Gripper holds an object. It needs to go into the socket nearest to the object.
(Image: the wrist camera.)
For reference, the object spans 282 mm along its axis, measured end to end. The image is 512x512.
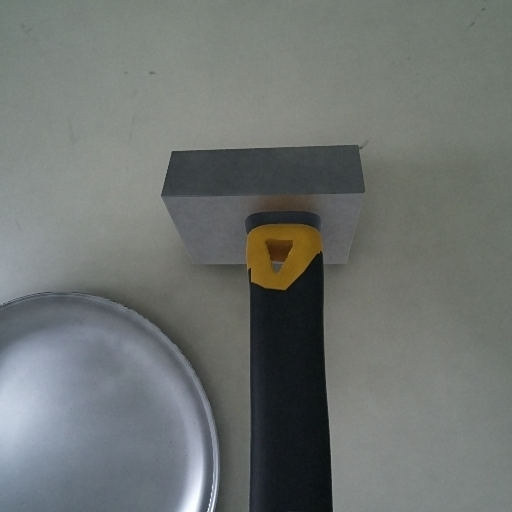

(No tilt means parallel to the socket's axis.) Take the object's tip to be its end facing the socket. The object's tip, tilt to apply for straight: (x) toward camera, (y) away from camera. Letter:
y

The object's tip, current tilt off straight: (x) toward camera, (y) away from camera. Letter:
x

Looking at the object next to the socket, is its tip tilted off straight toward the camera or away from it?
Its tip is tilted off toward the camera.
